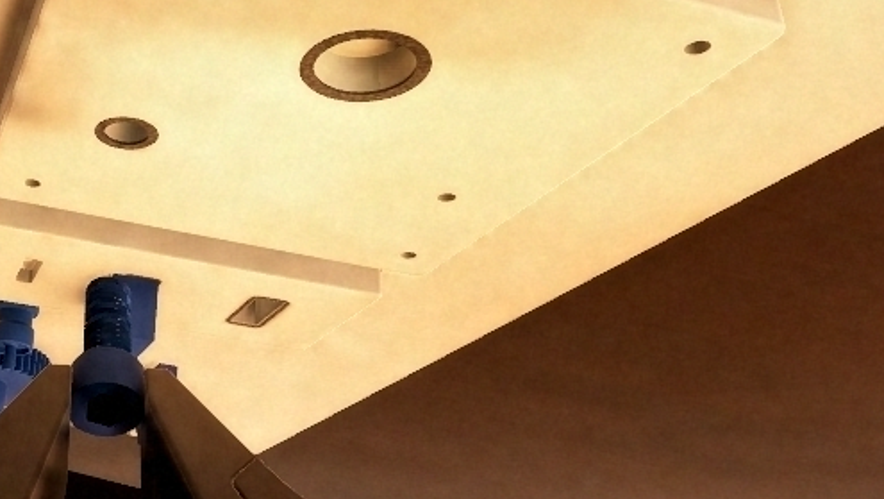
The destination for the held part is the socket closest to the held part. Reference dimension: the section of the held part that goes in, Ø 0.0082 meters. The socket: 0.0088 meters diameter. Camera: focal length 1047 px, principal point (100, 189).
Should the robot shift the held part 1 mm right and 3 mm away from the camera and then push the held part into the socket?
No. Tilt the held part's back end 2° left and 27° away from the camera, pivoting on its leading end. Then make that move, and slide it straight in.

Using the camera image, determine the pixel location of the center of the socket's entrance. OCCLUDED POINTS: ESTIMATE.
(126, 133)

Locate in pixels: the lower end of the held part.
(108, 291)

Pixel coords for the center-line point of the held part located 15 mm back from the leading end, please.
(106, 351)

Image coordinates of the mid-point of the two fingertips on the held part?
(114, 383)

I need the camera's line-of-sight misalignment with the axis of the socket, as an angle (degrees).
60

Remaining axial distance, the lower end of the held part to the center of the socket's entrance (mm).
34 mm

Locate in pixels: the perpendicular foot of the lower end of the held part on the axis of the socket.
(112, 297)

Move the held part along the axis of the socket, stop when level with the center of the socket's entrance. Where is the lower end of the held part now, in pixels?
(122, 126)

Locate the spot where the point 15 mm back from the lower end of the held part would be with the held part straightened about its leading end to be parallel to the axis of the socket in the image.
(101, 372)
